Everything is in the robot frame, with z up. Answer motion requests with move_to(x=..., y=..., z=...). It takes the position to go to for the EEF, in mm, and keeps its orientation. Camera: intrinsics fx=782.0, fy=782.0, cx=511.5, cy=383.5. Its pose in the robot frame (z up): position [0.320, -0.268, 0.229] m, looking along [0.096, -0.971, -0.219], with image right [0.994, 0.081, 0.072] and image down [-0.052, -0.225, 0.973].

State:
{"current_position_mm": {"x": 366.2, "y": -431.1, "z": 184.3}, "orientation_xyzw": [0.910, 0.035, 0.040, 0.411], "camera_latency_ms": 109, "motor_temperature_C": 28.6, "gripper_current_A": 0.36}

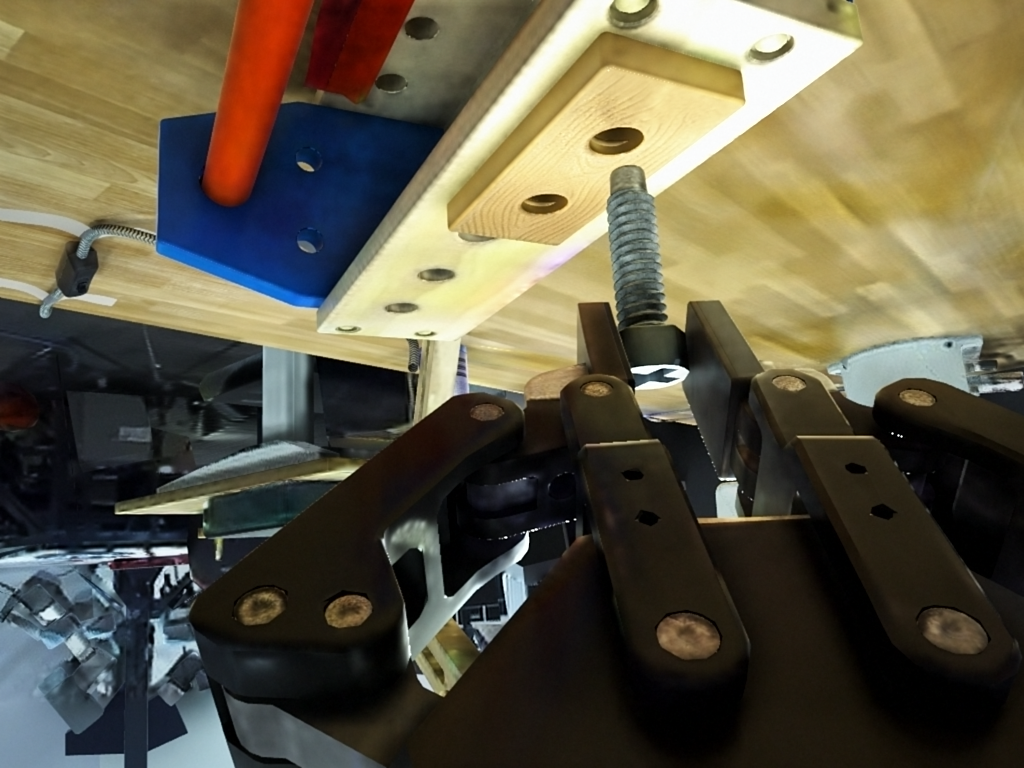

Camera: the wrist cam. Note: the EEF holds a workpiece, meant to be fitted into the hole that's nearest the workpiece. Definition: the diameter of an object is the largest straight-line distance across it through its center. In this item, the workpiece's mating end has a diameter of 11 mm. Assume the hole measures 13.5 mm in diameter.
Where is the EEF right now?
{"x": 366.2, "y": -431.1, "z": 184.3}
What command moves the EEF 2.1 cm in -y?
move_to(x=366.2, y=-452.1, z=184.3)
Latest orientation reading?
[0.910, 0.035, 0.040, 0.411]
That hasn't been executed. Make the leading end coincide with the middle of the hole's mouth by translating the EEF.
move_to(x=366.1, y=-436.9, z=172.9)
